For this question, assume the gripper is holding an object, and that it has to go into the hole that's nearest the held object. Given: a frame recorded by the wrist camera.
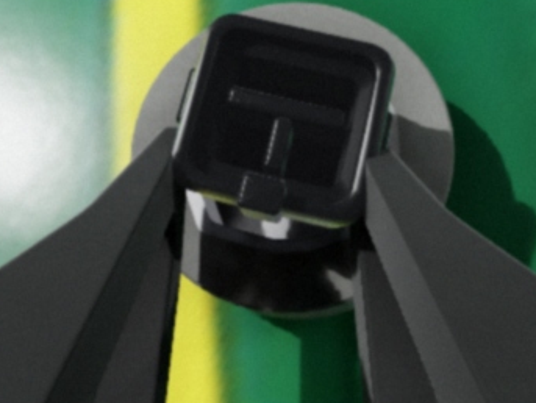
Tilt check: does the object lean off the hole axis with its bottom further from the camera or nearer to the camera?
Further
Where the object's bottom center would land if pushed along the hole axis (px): (287,150)
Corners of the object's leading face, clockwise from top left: (231,61), (374,94), (344,231), (193,195)
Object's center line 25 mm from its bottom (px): (283,110)
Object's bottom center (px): (285,144)
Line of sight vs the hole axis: 17°
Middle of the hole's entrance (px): (288,147)
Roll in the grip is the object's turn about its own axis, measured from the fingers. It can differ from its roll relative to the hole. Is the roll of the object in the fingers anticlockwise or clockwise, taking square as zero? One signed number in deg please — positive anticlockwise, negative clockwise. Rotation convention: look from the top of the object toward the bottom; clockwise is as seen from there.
-13
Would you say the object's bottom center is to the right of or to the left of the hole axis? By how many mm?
Left, 0.3 mm
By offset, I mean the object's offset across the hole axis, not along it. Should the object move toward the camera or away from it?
away
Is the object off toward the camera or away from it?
toward
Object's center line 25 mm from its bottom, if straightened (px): (268,96)
